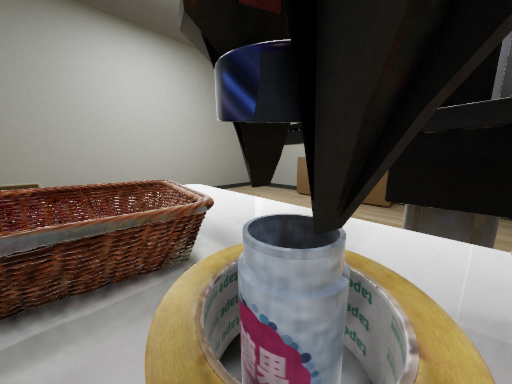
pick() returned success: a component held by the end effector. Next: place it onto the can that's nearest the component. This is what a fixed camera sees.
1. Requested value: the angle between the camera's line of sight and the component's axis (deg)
89°
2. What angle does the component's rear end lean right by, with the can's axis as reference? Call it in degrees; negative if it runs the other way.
3
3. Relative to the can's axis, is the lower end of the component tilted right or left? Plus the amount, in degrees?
left, 3°
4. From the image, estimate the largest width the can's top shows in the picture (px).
103 px
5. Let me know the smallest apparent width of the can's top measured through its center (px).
38 px
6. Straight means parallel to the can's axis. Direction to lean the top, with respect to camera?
Away from the camera.
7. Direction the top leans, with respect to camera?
Toward the camera.
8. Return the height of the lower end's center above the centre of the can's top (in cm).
4.08 cm
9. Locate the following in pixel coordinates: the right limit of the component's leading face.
(358, 122)
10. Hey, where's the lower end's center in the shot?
(286, 121)
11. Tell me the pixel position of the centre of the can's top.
(291, 227)
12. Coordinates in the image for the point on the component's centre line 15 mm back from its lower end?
(288, 73)
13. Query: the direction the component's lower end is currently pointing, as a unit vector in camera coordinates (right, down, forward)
[0.00, 0.93, 0.36]
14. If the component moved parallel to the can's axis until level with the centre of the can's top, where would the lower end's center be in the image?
(284, 228)
